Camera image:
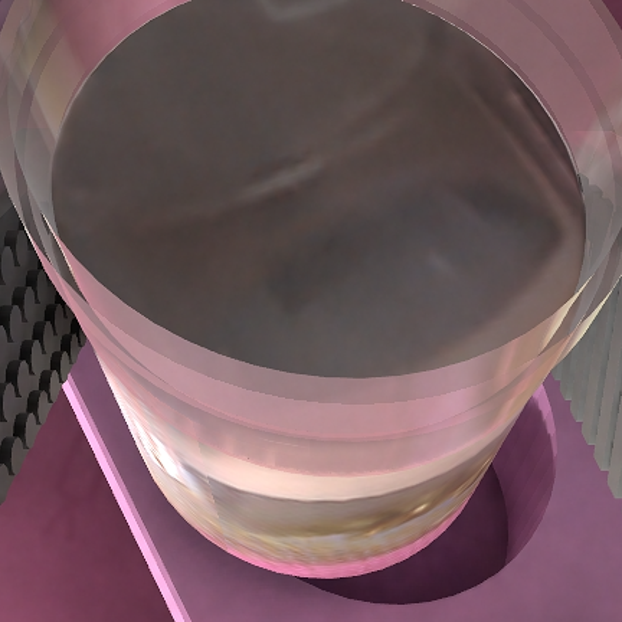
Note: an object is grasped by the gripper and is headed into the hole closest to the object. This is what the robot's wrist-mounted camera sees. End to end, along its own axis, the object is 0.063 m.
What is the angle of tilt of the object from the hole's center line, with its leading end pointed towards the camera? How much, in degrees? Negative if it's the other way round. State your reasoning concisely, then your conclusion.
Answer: If it were straight, the object would be seen about 29° from end-on
It's seen about 23° from end-on
Its rear end leans 29 - 23 = 6° towards the camera, so its leading end points away from the camera
Answer: -6
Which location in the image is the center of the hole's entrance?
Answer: (372, 411)
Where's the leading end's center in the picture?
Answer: (308, 384)
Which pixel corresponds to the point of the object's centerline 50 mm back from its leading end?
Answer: (316, 171)
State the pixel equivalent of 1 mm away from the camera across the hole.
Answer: 6.0
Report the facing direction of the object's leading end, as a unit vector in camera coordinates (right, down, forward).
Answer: [-0.02, 0.47, 0.88]
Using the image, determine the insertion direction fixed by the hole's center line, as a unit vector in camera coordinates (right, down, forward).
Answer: [-0.02, 0.56, 0.83]
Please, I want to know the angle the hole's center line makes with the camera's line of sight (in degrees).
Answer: 28°
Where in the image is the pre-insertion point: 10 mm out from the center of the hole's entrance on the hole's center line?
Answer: (378, 378)
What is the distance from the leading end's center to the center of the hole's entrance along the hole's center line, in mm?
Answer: 7.5 mm
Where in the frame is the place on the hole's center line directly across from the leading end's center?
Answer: (376, 387)
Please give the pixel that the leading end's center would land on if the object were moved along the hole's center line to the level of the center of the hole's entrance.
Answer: (308, 408)
